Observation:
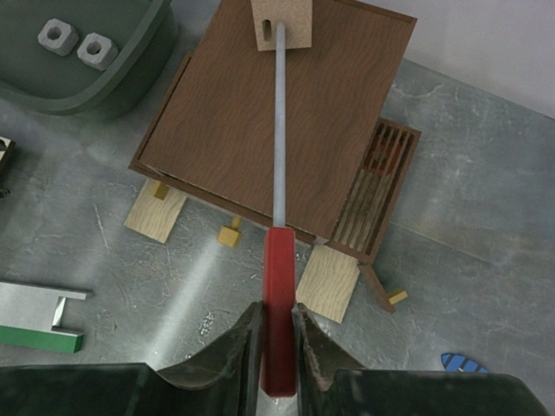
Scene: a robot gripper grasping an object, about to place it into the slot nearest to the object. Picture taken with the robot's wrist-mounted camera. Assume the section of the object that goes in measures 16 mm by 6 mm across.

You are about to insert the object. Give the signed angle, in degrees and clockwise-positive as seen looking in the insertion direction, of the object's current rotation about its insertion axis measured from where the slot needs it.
+16.9°
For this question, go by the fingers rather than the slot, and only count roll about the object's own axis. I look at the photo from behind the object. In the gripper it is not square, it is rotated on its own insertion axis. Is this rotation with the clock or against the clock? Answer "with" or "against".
with
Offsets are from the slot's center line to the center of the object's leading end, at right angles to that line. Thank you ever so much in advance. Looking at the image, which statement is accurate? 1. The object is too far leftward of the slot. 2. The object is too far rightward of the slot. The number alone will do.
2
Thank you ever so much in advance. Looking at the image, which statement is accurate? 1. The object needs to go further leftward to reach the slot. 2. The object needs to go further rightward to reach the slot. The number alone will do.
1
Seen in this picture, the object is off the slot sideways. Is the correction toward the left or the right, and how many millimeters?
Toward the left, 9.6 mm
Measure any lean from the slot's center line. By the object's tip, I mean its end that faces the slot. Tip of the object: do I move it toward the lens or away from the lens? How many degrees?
Away from the lens, 6.4°
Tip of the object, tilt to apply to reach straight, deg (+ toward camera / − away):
-6.4°
